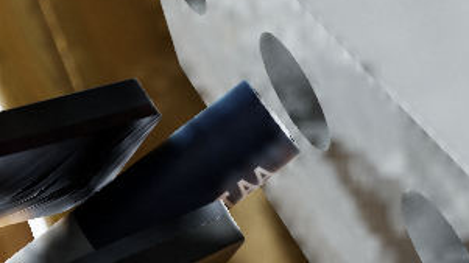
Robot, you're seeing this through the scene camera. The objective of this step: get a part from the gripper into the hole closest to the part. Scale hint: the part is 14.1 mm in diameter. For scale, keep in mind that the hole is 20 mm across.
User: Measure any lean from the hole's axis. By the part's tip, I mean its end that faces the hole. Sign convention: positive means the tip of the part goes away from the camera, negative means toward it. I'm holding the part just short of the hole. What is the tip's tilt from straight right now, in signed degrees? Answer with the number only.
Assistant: -16.3
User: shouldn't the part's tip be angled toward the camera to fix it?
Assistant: no
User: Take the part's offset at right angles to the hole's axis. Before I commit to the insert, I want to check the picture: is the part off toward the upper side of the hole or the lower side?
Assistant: It's off toward the lower side in the picture.
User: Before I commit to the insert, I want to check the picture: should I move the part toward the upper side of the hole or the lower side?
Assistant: Move it toward the upper side in the picture.
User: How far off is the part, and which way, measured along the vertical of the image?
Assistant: 1.7 mm toward the bottom
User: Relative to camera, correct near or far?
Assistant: Near
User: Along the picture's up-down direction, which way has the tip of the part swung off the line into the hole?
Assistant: Upward
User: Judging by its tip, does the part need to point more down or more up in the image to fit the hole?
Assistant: down
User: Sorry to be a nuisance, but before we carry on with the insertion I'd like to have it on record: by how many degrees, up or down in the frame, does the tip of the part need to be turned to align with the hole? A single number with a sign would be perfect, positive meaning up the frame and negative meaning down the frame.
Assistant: -9.2°
